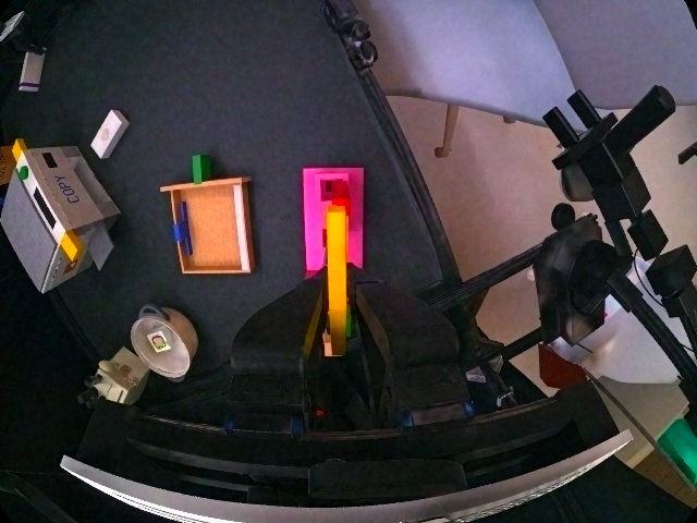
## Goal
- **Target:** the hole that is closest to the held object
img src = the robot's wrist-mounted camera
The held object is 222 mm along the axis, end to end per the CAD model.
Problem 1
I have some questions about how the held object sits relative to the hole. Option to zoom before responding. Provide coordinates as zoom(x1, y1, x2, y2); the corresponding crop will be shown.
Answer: zoom(290, 150, 400, 260)
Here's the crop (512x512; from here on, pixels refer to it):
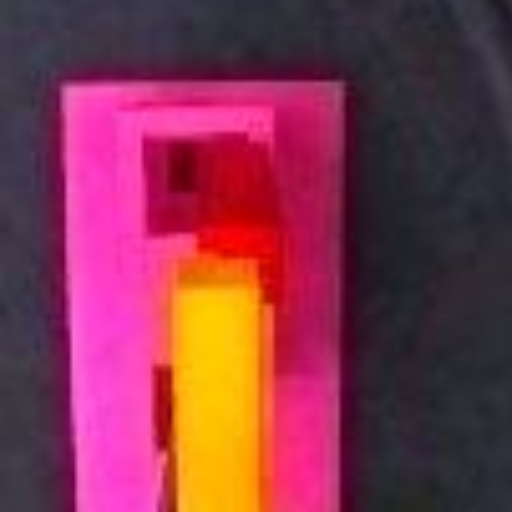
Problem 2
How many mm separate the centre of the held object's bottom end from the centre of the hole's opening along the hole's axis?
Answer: Can't tell exactly when looking along the axis: probably 0 to 7 mm. A look from the side would help.
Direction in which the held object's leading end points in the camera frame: [-0.05, -0.49, 0.87]
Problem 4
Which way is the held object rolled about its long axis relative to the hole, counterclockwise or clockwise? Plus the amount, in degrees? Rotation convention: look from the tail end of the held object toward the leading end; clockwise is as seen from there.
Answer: 0°
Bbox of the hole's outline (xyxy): [144, 135, 246, 235]
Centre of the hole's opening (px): x=195, y=185
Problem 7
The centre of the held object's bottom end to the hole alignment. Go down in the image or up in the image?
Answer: Down
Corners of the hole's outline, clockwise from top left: x=144, y=136, x=245, y=135, x=246, y=234, x=146, y=235
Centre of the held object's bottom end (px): x=232, y=176
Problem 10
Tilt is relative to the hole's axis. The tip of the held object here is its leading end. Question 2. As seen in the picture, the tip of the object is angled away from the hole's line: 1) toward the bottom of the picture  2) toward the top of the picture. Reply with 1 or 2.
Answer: 2
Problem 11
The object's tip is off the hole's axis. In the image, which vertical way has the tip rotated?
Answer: Up
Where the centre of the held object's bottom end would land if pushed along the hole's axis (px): x=232, y=175
